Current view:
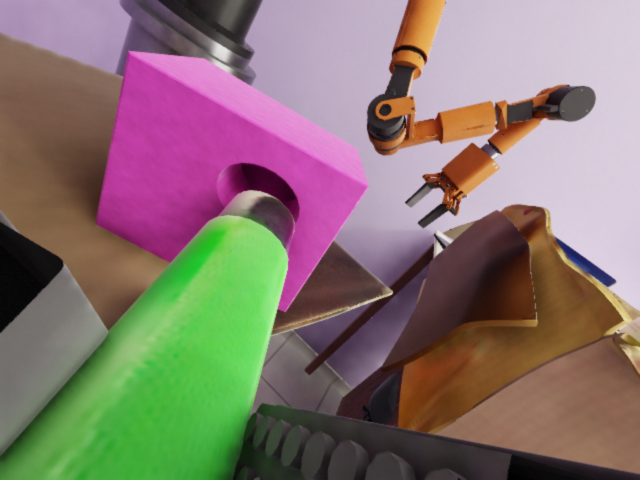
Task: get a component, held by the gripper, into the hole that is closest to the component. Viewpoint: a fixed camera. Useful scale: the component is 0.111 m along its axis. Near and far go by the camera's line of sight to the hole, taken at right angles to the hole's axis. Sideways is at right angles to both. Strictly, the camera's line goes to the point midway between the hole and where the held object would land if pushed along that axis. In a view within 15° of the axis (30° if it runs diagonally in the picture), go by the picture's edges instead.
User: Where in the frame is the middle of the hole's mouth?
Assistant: (258, 200)
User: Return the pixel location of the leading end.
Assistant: (265, 213)
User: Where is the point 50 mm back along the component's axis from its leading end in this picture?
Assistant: (191, 353)
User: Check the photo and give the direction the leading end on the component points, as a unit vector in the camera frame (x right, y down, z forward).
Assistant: [0.05, -0.47, 0.88]
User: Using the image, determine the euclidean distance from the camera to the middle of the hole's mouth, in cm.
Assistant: 8.7 cm
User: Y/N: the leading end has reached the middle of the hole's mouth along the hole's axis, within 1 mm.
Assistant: Yes
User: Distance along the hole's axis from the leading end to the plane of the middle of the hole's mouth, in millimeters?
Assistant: 0.7 mm
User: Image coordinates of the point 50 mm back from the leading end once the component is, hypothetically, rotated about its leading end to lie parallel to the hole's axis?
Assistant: (195, 359)
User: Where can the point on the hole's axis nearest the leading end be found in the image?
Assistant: (258, 201)
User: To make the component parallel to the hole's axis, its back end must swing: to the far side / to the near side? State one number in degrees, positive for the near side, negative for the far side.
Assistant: -1
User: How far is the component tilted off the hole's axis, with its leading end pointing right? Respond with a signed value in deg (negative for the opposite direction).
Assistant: +1
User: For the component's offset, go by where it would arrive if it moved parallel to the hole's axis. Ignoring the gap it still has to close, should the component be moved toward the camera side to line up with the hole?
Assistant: Yes
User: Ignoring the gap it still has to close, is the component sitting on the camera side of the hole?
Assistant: No
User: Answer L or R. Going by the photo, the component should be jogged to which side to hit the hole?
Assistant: L
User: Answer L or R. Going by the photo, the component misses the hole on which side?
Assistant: R
